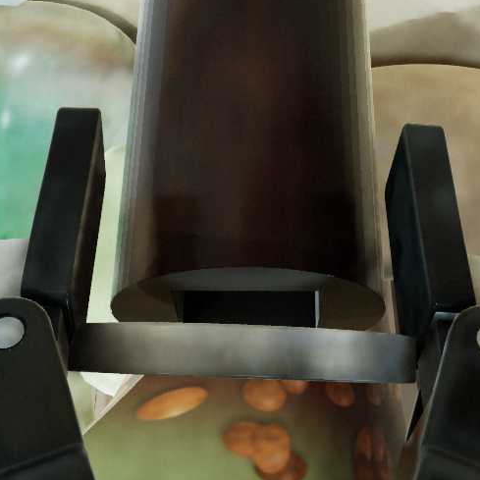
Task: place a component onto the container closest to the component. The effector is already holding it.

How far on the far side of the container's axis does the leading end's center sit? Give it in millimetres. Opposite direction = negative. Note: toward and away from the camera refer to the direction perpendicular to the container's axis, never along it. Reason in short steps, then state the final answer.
Leading end at (244, 332), container at (248, 314)
Gap along the axis ≈ 11.3 mm
Pushed straight on, it lands at (246, 267)
Its miss has a component of 46.2 px towards the camera
Scale that way ≈ 1.74 px/mm
Offset = 46.2 / 1.74 = 26.6 mm
Final answer: -26.6

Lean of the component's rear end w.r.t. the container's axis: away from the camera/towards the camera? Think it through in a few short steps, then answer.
Leading end at (244, 332)
10 mm back along its center line: (241, 396)
If it were straight, that would be at (243, 394)
The difference has a component of 3.3 px away from the camera
At about 1.38 px/mm, that's 3.3 / 1.38 = 2.4 mm
Its rear end leans asin(2.4 / 10) = 14° that way, so its leading end points towards the camera
Final answer: away

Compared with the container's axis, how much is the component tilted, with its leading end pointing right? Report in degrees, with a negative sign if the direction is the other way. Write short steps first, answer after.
Leading end at (244, 332)
10 mm back along its center line: (241, 396)
If it were straight, that would be at (243, 394)
The difference has a component of 1.8 px left
At about 6.2 px/mm, that's 1.8 / 6.2 = 0.3 mm
Its rear end leans asin(0.3 / 10) = 2° that way, so its leading end points right
Final answer: 2

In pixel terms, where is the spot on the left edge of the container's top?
(109, 313)

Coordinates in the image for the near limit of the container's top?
(249, 265)

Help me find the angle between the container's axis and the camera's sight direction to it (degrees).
73°

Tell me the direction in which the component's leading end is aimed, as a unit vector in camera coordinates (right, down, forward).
[0.03, -0.96, 0.29]

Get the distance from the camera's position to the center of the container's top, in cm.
18.0 cm

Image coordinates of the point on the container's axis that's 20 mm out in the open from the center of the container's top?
(246, 419)

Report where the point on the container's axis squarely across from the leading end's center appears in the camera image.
(247, 372)
